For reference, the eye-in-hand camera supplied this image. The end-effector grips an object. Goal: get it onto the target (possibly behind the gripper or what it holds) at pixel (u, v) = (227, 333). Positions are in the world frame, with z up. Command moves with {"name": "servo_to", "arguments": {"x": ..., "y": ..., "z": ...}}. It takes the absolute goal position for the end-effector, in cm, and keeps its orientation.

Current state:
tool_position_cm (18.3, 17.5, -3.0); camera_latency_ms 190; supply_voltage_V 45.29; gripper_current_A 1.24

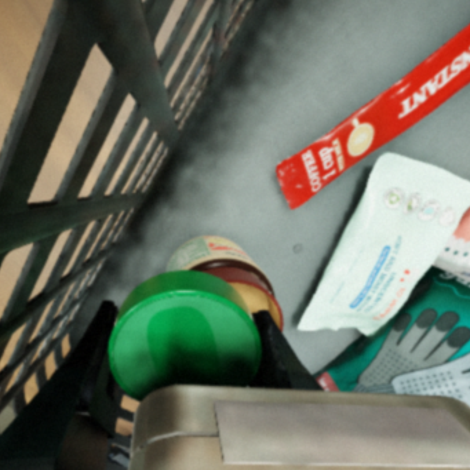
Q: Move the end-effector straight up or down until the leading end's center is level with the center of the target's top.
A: {"name": "servo_to", "arguments": {"x": 18.3, "y": 17.5, "z": -3.3}}
